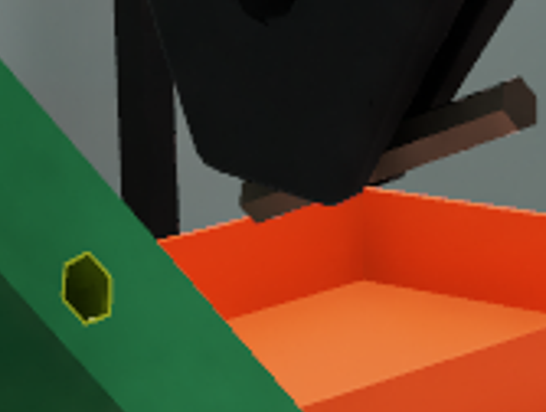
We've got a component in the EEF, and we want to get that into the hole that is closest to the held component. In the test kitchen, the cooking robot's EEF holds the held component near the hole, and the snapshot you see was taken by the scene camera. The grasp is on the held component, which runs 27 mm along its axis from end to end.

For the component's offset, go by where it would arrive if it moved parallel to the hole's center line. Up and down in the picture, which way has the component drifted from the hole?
Up

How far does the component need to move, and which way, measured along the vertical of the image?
2.3 mm toward the bottom

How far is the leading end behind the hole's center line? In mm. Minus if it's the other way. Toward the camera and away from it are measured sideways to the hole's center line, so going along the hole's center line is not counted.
-0.2

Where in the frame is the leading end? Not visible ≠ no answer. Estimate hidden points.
(256, 200)

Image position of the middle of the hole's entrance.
(88, 289)

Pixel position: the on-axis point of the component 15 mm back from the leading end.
(397, 149)

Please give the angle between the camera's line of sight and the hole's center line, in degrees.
49

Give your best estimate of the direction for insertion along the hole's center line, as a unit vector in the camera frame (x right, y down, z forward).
[-0.64, 0.26, 0.72]

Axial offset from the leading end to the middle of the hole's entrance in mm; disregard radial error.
21.0 mm

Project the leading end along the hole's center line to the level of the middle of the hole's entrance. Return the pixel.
(78, 266)

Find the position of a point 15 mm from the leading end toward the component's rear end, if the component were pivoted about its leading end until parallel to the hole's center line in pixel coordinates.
(400, 148)

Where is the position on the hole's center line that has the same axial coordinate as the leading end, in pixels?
(267, 225)
